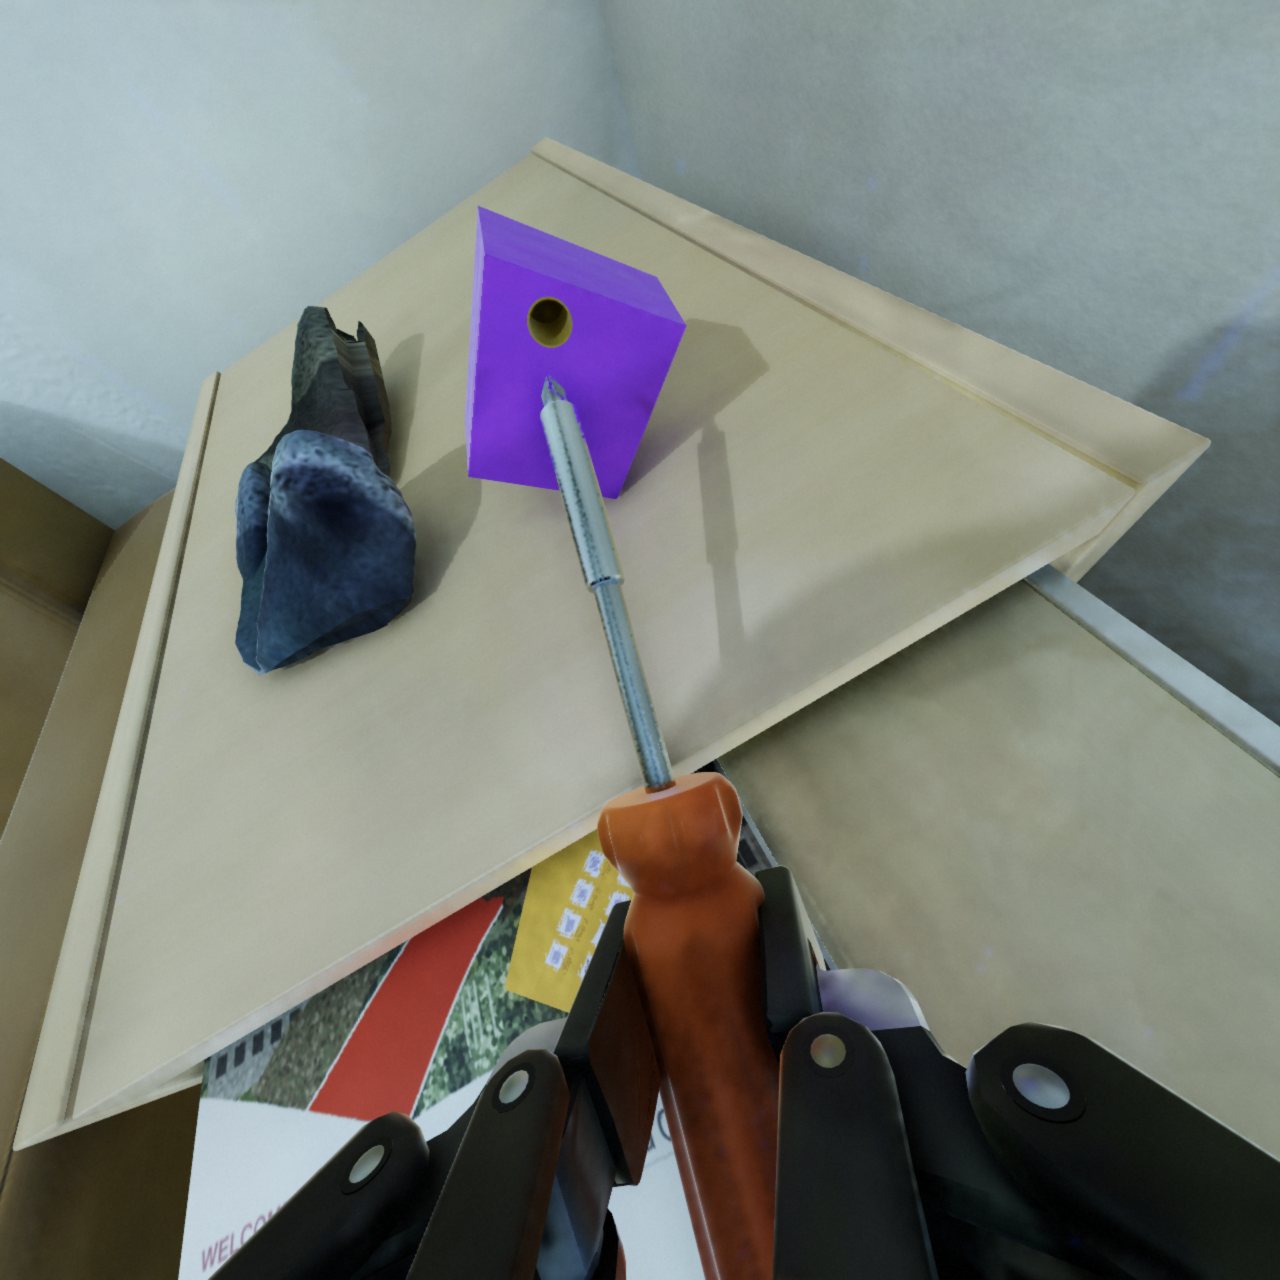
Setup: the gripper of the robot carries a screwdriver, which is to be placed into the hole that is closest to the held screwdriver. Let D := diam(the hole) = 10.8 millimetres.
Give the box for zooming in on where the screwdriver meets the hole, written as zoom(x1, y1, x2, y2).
zoom(410, 240, 680, 510)
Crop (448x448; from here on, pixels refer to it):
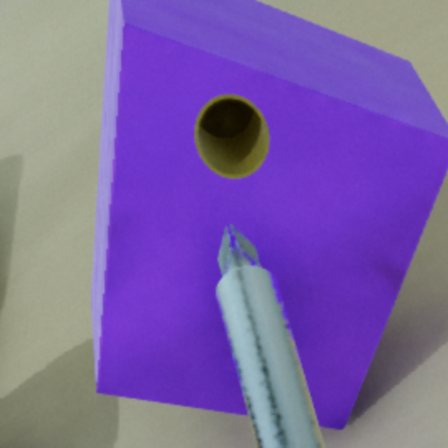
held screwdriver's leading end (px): (228, 225)
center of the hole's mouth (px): (232, 138)
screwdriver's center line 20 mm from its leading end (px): (259, 338)
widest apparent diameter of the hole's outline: 77 px
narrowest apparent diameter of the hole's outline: 67 px
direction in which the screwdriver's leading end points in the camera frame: [-0.27, -0.94, 0.19]
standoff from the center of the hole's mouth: 0.0183 m
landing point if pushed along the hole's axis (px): (214, 167)
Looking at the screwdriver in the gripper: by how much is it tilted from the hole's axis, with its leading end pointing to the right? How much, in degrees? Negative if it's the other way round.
-1.0
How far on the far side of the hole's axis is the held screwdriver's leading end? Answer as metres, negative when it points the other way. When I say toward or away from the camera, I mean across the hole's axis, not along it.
+0.0035
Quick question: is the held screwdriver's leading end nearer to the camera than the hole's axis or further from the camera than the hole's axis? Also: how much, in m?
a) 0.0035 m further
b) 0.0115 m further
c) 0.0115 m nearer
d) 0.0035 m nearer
a
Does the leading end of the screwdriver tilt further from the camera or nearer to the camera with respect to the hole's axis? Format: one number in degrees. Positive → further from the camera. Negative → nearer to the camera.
-19.1
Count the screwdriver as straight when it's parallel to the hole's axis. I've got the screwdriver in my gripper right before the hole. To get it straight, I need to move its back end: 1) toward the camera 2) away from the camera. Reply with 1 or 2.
1
